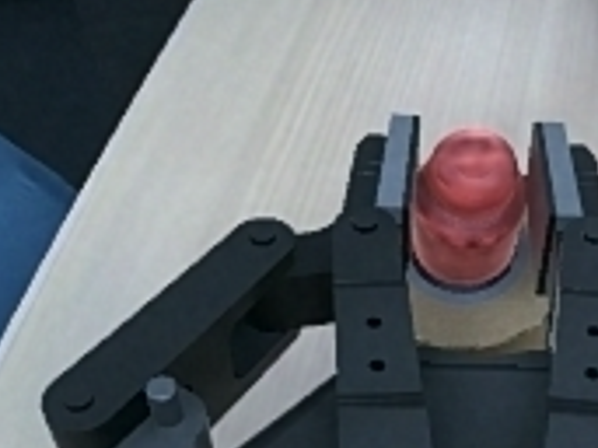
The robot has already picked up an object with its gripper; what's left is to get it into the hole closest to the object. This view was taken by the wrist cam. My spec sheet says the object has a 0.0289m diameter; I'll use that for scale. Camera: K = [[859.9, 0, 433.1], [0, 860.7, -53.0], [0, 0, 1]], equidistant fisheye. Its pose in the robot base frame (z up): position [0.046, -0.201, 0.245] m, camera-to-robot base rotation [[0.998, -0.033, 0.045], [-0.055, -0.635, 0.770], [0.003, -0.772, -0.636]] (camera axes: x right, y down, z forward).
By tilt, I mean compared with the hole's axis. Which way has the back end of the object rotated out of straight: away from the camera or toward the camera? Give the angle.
Toward the camera, 12°
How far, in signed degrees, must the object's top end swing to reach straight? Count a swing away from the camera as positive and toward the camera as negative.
+12°
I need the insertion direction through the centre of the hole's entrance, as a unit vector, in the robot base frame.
[0.00, 0.00, -1.00]
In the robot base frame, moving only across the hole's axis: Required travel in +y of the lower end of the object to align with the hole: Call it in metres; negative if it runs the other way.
0.000
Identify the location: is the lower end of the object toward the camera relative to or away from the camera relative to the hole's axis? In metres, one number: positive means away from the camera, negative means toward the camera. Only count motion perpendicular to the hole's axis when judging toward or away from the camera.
0.000
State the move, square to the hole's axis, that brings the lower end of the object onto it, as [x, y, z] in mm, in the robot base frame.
[-0.3, 0.4, 0.0]
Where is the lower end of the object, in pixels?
[464, 237]
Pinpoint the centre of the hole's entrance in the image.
[462, 246]
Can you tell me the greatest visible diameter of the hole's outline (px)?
108 px
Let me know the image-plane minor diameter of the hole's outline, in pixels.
91 px
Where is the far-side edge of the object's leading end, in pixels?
[467, 190]
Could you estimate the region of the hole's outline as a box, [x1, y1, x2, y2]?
[408, 202, 516, 293]
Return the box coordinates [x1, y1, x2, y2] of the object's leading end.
[413, 190, 516, 286]
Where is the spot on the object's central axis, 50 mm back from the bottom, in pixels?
[473, 165]
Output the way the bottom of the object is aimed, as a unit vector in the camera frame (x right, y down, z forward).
[-0.01, 0.62, 0.78]
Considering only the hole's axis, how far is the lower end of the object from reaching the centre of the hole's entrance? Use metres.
0.005 m
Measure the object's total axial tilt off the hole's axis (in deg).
12°
